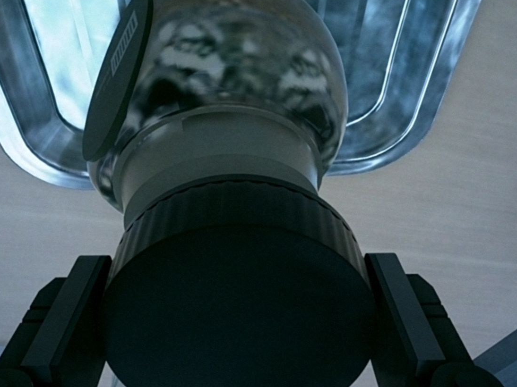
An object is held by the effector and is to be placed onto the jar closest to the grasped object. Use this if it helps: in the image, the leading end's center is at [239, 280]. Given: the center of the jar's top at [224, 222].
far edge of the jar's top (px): [229, 274]
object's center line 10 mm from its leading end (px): [239, 308]
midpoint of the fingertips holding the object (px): [238, 288]
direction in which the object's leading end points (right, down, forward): [-0.03, -0.48, 0.88]
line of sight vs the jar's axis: 53.1 degrees
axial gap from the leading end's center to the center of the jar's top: 1.9 cm
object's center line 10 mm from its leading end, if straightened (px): [243, 316]
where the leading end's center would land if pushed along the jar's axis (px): [233, 221]

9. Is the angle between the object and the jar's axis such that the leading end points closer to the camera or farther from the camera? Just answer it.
farther

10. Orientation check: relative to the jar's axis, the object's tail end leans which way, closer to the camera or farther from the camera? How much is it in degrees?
18.6 degrees closer

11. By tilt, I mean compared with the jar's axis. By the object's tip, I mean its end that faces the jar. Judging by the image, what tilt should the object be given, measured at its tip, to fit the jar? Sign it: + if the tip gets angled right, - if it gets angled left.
-5.1°
